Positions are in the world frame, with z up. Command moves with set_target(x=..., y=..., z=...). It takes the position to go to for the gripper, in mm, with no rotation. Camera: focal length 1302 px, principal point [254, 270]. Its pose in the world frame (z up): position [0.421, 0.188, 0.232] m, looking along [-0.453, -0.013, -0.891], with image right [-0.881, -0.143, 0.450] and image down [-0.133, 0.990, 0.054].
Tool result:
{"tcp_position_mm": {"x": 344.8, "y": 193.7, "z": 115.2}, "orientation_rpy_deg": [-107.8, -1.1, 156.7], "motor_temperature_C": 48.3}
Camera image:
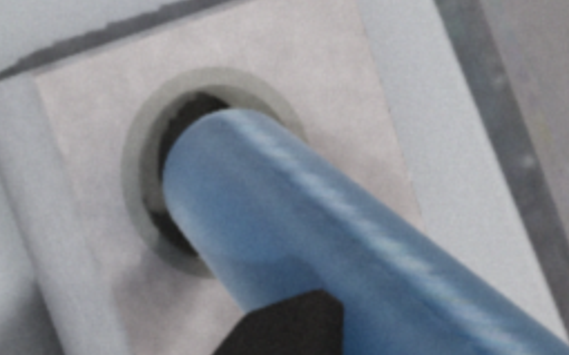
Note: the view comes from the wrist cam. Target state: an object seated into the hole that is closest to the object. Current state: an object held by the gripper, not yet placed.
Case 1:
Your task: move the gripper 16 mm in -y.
set_target(x=344.8, y=177.7, z=115.2)

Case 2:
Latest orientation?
[-107.8, -1.1, 156.7]
